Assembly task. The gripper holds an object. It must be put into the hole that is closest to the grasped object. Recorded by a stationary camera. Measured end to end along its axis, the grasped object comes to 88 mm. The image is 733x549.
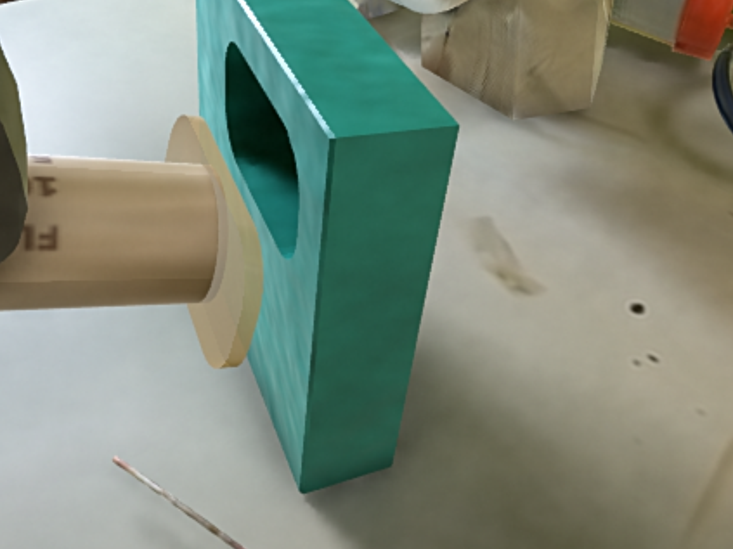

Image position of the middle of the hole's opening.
x=257, y=146
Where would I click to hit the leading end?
x=213, y=233
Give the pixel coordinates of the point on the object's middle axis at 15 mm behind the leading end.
x=90, y=232
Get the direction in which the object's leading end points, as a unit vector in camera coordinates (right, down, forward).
[0.82, 0.01, 0.58]
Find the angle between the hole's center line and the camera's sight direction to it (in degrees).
76
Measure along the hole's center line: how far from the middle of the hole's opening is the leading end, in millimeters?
12.7 mm
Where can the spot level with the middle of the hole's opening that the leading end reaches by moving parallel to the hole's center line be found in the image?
x=304, y=219
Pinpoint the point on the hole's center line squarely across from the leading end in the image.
x=176, y=154
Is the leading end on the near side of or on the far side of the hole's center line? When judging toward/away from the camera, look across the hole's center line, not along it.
near side
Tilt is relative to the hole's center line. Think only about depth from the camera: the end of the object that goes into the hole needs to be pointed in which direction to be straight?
Toward the camera
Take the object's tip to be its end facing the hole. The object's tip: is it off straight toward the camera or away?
Away, by 7°.
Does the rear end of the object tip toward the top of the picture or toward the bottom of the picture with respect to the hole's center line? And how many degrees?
10 deg up
